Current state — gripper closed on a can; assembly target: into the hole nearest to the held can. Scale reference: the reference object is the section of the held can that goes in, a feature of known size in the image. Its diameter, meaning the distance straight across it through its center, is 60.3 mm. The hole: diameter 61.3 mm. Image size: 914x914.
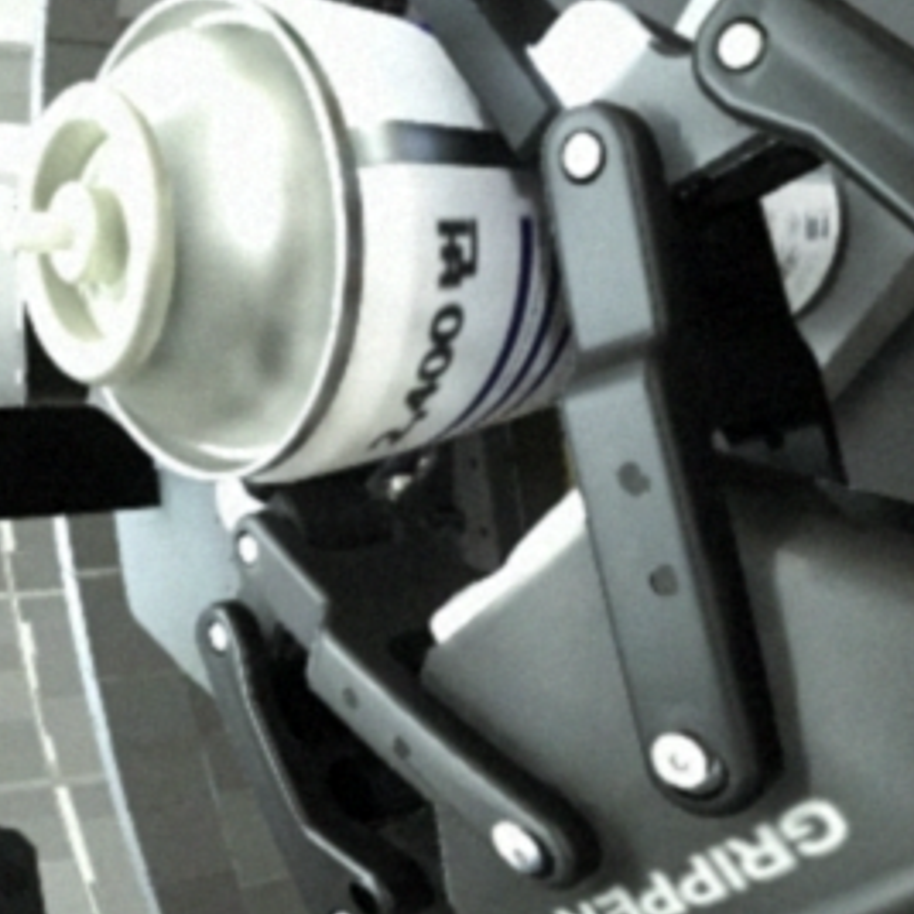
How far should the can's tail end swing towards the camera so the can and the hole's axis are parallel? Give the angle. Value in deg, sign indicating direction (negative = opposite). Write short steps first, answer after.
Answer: Leading end at (734, 219)
50 mm back along its center line: (648, 224)
If it were straight, that would be at (586, 225)
The difference has a component of 51.0 px towards the camera
At about 2.91 px/mm, that's 51.0 / 2.91 = 17.5 mm
Its tail end leans asin(17.5 / 50) = 20° that way, so its leading end points away from the camera
=> -20
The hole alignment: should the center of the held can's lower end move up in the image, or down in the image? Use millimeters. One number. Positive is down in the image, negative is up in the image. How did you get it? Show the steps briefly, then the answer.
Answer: Leading end at (734, 219), hole at (758, 219)
Gap along the axis ≈ 10.4 mm
Pushed straight in, it lands at (759, 218)
Its miss has a component of 1.4 px up in the image
Scale that way ≈ 3.65 px/mm
Offset = 1.4 / 3.65 = 0.4 mm
=> +0.4
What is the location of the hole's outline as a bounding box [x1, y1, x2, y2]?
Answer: [680, 108, 849, 330]
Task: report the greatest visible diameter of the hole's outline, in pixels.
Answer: 222
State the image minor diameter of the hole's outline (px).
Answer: 169
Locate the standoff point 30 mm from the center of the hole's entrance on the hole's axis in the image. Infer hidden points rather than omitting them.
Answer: (680, 223)
